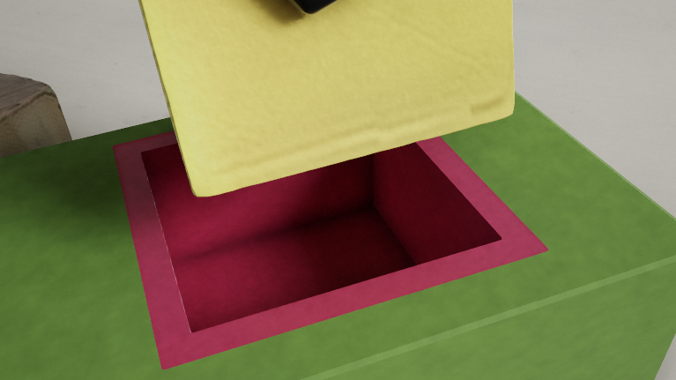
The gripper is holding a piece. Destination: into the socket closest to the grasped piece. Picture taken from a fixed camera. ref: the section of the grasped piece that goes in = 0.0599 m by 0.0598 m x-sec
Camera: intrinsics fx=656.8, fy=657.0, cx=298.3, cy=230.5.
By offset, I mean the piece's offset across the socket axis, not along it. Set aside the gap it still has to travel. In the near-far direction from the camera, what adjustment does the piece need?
Move it nearer the camera.

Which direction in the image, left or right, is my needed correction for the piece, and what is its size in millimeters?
Left, 4.5 mm

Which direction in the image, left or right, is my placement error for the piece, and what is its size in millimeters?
Right, 4.5 mm

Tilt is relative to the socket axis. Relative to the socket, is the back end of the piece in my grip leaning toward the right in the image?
No

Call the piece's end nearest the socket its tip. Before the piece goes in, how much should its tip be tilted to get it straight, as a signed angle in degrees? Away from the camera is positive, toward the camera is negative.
+14°

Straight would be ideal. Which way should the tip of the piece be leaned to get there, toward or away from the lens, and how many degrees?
Away from the lens, 14°
